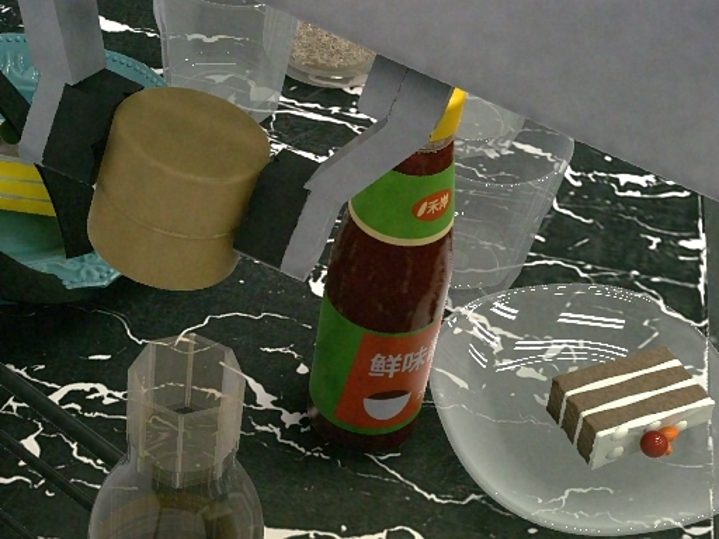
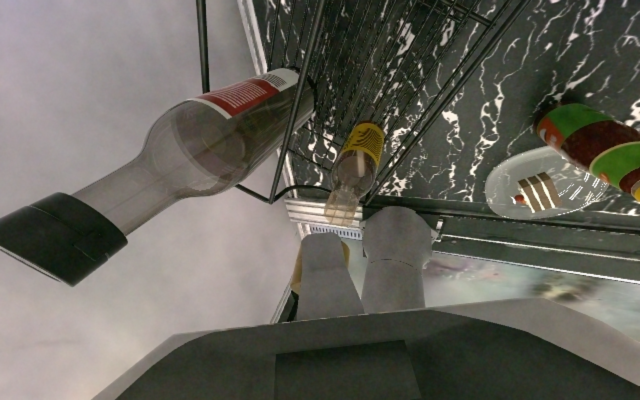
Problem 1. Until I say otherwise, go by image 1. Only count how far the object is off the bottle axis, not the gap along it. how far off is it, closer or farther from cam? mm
farther, 3 mm
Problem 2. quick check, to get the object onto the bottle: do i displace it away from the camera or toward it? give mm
toward the camera, 3 mm
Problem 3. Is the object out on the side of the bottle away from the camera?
Yes
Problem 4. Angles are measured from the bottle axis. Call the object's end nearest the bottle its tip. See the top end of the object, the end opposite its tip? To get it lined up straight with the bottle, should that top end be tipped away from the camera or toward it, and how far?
Toward the camera, 5 degrees.
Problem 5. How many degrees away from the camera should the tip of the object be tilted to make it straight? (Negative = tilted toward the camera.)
5°
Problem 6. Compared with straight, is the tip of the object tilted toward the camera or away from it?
The tip is tilted 5° toward the camera.
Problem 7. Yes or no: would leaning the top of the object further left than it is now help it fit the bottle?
yes
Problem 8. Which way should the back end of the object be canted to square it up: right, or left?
It should be canted left.
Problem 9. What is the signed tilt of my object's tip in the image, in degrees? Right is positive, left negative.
-10°
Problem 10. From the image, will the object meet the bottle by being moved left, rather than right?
No
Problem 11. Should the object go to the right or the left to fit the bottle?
It should go to the right.
